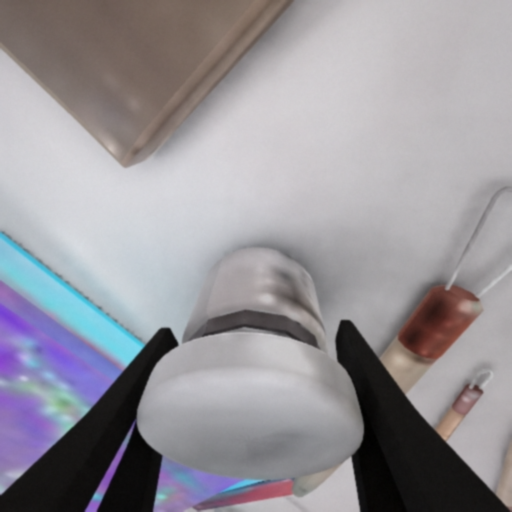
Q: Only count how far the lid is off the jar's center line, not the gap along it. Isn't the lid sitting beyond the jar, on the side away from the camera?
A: No

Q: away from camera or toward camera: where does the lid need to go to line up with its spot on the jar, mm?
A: away from camera, 10.8 mm

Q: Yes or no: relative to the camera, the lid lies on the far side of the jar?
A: No

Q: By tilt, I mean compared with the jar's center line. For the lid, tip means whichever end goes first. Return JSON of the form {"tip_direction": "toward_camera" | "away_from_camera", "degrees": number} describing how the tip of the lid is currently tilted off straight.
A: {"tip_direction": "toward_camera", "degrees": 4}
